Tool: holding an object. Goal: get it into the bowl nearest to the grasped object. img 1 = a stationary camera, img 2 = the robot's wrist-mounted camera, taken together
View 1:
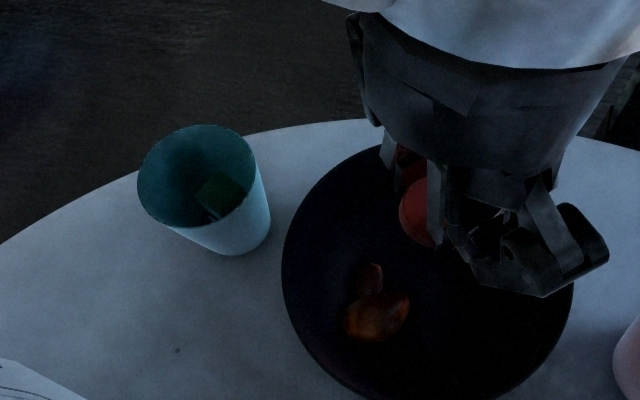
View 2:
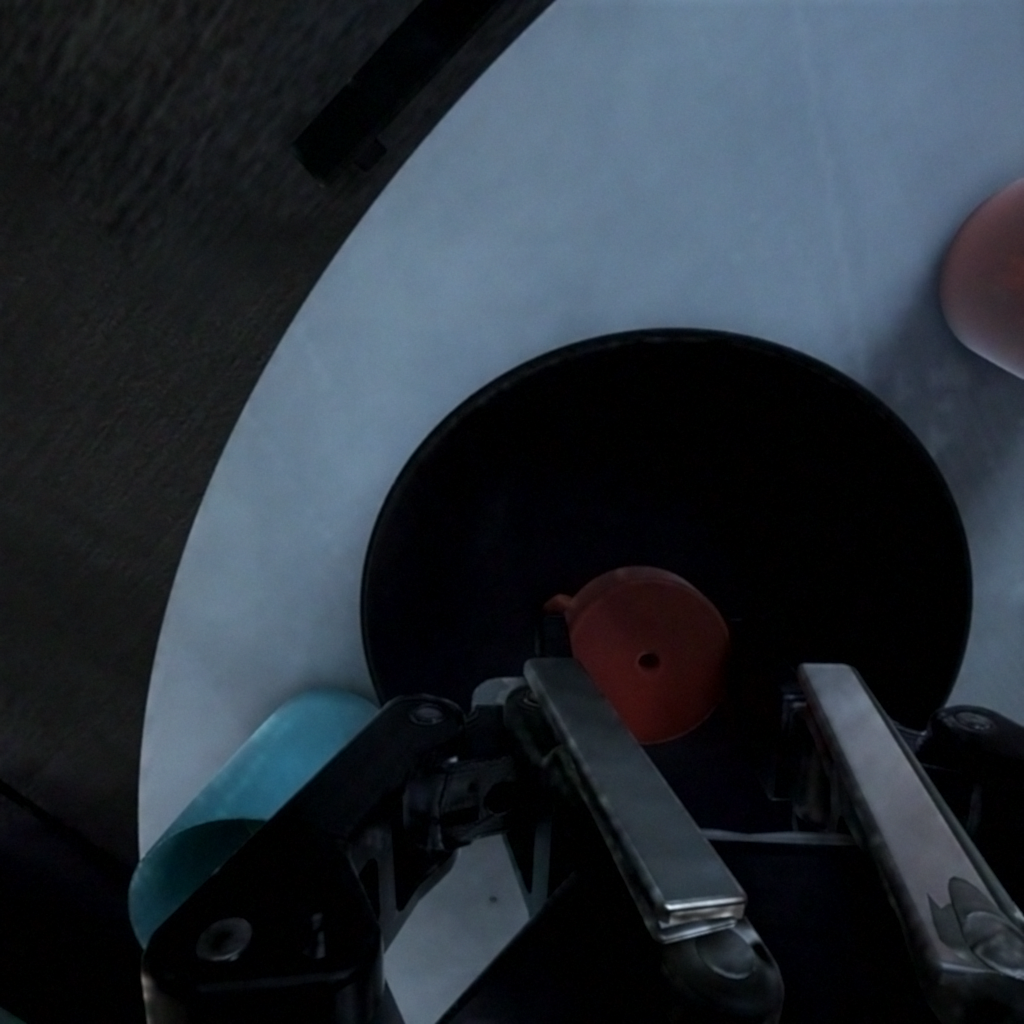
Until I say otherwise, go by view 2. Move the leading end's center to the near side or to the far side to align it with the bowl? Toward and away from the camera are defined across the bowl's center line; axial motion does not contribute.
far side
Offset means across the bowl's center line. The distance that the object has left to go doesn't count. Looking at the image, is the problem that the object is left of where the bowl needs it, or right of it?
It's left of it.
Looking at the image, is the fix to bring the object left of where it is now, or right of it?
The fix is to bring it right.
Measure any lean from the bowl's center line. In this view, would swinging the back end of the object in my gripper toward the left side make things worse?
No
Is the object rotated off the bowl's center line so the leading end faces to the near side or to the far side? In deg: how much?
far side, 9°
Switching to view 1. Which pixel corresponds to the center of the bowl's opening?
(419, 259)
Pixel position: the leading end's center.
(432, 215)
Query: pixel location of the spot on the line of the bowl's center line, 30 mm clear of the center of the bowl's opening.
(420, 242)
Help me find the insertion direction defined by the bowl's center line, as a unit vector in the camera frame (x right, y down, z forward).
[0.16, 0.42, 0.89]
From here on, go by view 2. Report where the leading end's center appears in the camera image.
(635, 644)
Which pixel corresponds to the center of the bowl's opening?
(653, 635)
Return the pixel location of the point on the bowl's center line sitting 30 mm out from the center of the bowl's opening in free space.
(669, 695)
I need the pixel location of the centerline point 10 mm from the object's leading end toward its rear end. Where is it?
(644, 658)
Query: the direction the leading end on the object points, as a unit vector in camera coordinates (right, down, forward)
[-0.03, -0.14, 0.99]
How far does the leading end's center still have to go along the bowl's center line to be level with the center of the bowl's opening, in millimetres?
30.7 mm
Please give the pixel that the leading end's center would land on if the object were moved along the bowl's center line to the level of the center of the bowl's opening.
(624, 588)
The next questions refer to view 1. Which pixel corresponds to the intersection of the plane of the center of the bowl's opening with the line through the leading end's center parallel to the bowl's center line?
(431, 235)
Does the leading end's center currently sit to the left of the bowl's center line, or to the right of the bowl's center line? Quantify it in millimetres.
right, 6.1 mm
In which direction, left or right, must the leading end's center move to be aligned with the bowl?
left
